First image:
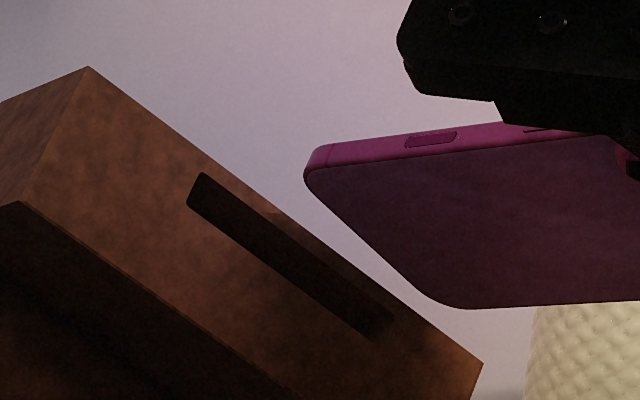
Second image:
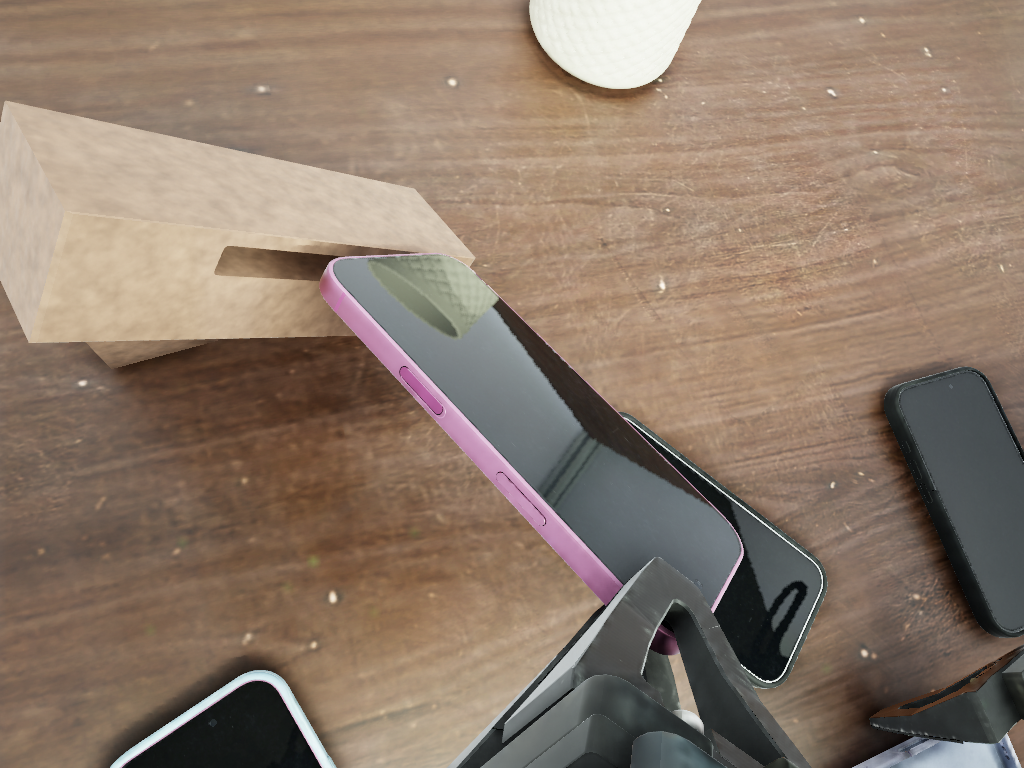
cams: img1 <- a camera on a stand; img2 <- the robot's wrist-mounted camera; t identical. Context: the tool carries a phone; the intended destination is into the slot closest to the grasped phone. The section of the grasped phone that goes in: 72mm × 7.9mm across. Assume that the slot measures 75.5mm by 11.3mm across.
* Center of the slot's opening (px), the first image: (293, 261)
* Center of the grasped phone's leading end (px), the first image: (369, 232)
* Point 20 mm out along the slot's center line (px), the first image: (336, 251)
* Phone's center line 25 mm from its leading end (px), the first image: (435, 226)
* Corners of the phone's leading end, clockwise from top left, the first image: (310, 161), (435, 277), (426, 300), (299, 185)
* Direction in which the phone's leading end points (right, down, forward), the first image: [-0.70, 0.08, 0.71]
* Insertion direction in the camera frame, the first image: [-0.59, 0.17, 0.79]
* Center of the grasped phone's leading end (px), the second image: (387, 262)
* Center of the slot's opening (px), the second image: (323, 268)
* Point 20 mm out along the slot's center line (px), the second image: (352, 307)
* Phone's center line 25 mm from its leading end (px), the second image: (435, 311)
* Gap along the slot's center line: 13 mm
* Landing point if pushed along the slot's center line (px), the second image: (367, 237)
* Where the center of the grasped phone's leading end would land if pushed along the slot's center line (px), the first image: (340, 239)
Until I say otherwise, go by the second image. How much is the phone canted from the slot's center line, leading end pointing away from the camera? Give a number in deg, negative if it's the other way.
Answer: -7
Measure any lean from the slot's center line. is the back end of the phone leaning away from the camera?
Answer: yes
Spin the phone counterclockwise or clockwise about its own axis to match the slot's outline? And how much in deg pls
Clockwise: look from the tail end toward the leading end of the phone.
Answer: 0 degrees
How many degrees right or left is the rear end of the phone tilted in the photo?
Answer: 5° right.
